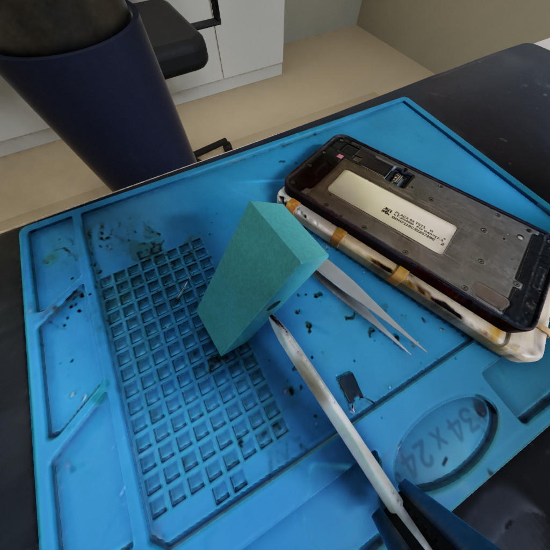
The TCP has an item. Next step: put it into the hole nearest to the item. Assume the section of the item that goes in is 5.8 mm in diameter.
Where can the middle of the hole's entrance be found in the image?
(273, 305)

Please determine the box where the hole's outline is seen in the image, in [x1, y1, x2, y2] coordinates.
[266, 300, 280, 310]

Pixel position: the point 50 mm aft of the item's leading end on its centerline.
(344, 427)

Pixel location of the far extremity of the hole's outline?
(274, 307)

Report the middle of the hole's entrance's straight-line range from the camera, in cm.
8.0 cm

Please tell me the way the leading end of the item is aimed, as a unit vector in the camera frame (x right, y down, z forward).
[-0.56, -0.80, 0.20]

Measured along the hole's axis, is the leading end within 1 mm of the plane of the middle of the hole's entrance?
yes

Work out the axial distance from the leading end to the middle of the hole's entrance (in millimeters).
0.7 mm

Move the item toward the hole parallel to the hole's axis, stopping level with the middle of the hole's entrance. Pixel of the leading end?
(269, 314)

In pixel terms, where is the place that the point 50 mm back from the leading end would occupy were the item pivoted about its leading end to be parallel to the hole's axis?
(351, 432)

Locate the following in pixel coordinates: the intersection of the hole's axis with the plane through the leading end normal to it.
(274, 307)

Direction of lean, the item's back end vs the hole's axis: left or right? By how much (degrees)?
left, 1°

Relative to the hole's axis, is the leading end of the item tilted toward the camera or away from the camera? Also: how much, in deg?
toward, 7°

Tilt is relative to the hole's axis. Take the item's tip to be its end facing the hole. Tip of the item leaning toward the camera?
Yes

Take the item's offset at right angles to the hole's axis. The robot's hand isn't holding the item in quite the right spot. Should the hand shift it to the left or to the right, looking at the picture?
It should shift it to the right.

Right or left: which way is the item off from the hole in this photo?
It's off to the left.

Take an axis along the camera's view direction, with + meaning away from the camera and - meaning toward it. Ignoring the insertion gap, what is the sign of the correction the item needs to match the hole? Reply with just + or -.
-

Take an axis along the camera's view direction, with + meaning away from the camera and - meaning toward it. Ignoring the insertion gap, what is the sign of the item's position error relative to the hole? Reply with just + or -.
+

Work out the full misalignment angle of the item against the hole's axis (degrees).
7°
